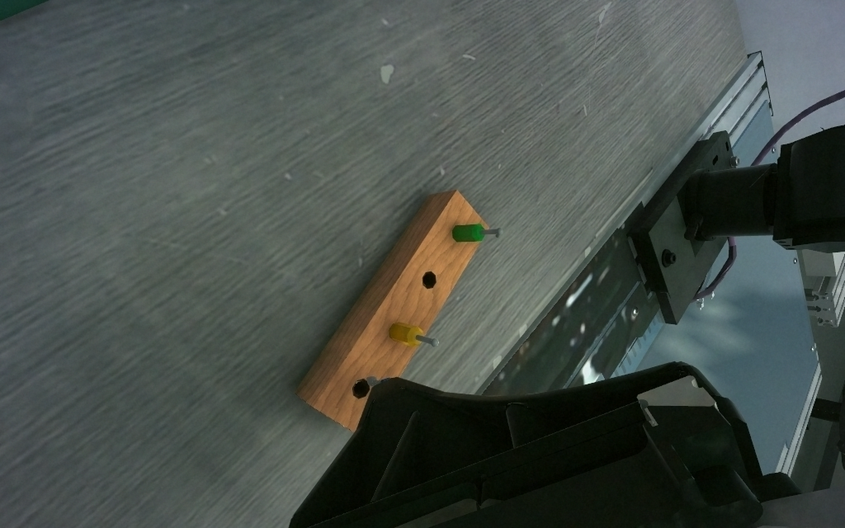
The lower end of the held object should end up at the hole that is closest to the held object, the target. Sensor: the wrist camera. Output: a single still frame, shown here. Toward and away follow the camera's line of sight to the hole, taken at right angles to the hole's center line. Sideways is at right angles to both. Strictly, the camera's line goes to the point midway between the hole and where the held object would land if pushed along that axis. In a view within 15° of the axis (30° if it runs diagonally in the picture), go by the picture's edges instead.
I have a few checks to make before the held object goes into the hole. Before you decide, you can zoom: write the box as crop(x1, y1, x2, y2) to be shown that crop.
crop(310, 330, 410, 430)
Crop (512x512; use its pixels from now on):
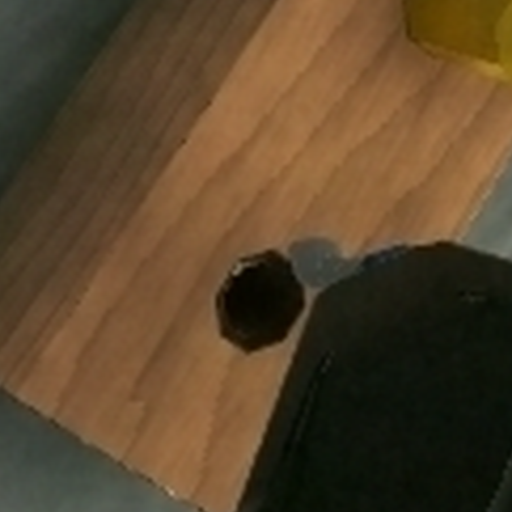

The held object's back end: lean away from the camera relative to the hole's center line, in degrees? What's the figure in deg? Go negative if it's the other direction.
-1

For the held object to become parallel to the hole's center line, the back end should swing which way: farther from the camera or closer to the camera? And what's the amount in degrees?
1° farther

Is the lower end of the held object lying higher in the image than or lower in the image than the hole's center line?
Higher

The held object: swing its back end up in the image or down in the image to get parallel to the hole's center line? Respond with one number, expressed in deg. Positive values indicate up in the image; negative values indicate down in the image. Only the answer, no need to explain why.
+1
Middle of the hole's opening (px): [260, 301]
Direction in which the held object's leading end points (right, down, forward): [-0.57, -0.03, 0.82]
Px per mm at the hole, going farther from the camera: 9.2
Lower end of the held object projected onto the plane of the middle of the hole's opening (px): [266, 235]
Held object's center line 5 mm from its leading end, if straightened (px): [322, 263]
